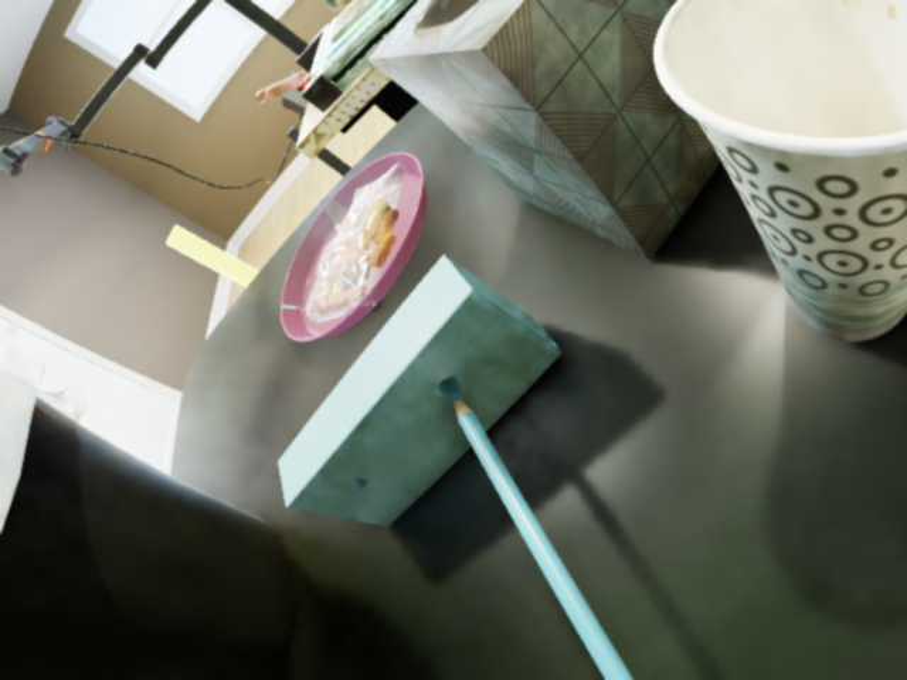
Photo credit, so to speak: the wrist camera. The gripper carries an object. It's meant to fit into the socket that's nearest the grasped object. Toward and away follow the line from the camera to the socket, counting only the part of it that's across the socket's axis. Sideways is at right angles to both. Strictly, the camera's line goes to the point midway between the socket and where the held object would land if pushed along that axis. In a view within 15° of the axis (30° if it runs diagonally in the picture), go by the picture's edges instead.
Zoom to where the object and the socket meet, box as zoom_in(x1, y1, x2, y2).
zoom_in(380, 330, 530, 480)
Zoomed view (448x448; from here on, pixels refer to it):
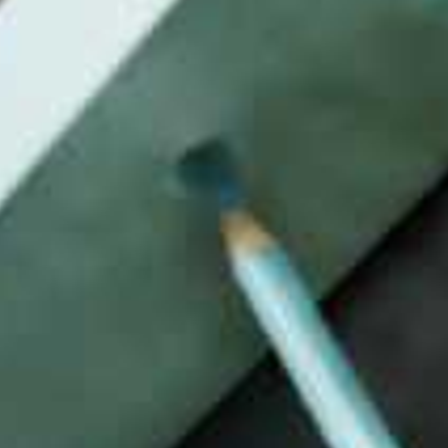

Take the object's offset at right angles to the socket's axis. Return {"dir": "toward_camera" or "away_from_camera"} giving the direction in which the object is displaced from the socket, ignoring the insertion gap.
{"dir": "away_from_camera"}

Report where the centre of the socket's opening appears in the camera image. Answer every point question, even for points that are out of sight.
[206, 169]

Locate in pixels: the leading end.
[219, 192]

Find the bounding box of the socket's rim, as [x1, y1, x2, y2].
[170, 139, 241, 198]

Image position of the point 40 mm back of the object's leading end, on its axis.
[338, 401]

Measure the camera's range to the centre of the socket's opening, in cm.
20.0 cm

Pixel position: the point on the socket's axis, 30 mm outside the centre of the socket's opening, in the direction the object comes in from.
[291, 320]

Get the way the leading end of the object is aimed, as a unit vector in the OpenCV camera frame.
[-0.37, -0.58, 0.73]

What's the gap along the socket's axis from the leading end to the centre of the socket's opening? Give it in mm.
2.5 mm

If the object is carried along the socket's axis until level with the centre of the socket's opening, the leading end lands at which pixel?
[212, 181]
